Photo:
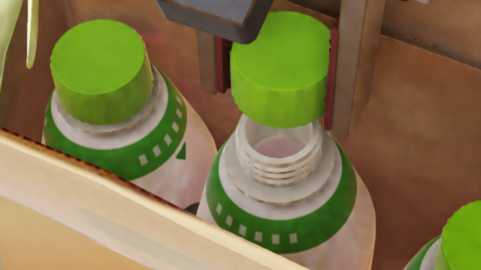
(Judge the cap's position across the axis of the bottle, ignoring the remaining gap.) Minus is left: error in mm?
2.4 mm

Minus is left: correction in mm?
-2.4 mm

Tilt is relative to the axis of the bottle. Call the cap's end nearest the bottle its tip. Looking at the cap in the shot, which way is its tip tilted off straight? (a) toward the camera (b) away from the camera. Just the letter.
a

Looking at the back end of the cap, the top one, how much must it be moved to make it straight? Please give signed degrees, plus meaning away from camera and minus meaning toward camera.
-3°

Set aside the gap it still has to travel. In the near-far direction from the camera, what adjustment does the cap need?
Move it nearer the camera.

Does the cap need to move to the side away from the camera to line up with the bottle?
No

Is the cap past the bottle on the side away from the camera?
Yes
